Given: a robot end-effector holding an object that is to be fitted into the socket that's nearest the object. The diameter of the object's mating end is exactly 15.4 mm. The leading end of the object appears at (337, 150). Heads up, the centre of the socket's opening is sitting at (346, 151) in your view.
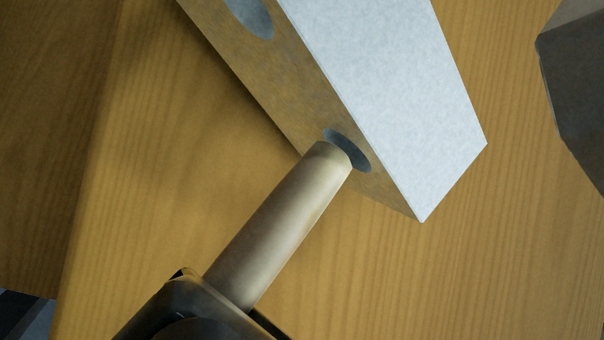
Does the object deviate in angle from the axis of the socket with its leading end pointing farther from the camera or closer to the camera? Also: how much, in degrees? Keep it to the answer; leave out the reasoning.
farther, 1°
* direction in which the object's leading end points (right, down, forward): [0.61, -0.76, 0.21]
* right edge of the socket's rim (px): (370, 172)
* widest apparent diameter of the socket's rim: 63 px
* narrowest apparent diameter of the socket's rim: 19 px
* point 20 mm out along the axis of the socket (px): (301, 200)
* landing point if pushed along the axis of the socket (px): (341, 146)
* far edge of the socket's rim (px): (340, 157)

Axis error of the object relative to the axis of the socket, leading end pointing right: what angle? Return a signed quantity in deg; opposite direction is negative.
-4
